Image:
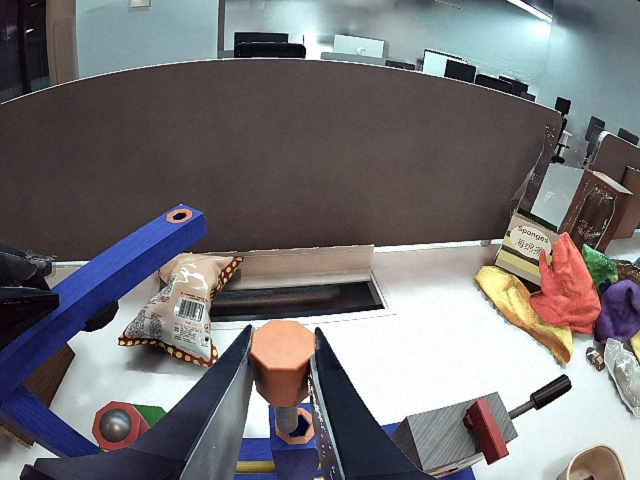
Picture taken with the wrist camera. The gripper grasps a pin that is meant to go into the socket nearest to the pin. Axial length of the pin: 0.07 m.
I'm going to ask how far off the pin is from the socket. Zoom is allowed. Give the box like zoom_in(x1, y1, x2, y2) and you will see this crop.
zoom_in(240, 370, 340, 470)
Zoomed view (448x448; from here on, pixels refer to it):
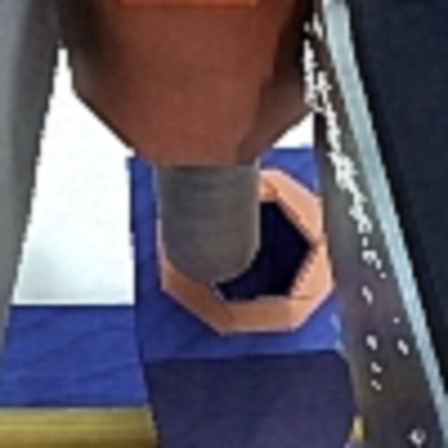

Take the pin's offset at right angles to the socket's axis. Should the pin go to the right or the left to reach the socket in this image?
The right

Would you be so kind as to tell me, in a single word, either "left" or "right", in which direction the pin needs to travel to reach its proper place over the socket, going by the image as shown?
right

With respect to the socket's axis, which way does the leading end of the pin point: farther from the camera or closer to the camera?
closer

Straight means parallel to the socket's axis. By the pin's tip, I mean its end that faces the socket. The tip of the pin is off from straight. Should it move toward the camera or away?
away

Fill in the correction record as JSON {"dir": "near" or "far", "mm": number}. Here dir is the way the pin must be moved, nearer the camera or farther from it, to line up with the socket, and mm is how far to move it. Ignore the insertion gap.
{"dir": "far", "mm": 3}

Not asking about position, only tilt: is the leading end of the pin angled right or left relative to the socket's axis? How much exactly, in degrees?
right, 1°

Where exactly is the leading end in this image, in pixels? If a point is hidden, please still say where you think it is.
[211, 257]

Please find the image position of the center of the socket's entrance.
[250, 249]

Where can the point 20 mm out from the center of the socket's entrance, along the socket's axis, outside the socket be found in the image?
[252, 183]

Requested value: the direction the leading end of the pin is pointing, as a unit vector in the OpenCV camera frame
[-0.06, 0.83, 0.55]

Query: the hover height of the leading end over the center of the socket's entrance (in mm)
4 mm

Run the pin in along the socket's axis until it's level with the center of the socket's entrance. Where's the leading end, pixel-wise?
[211, 269]

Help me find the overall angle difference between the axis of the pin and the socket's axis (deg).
2°

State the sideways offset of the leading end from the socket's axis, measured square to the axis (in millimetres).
5 mm
